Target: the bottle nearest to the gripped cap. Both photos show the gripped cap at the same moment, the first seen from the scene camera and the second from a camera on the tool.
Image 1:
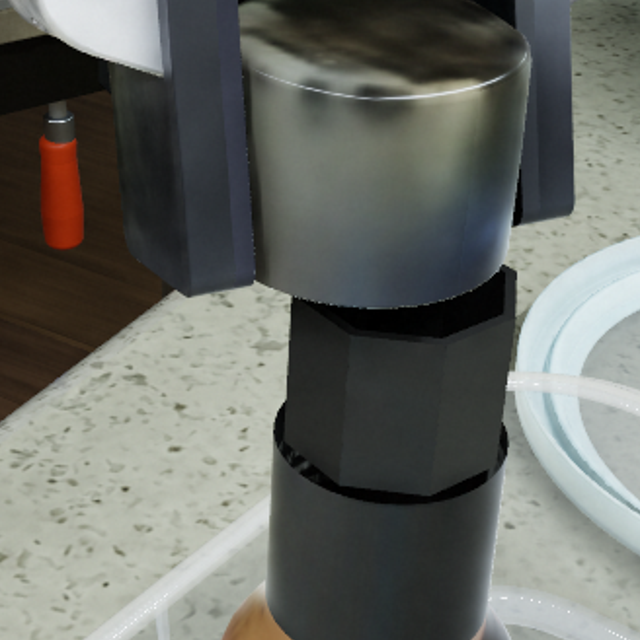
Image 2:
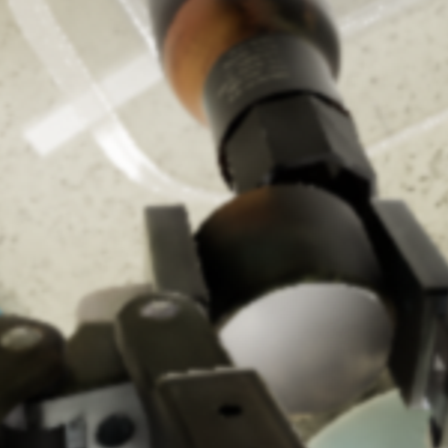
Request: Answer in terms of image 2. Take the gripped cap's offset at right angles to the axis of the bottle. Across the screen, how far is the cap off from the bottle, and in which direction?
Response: 8.8 mm to the left
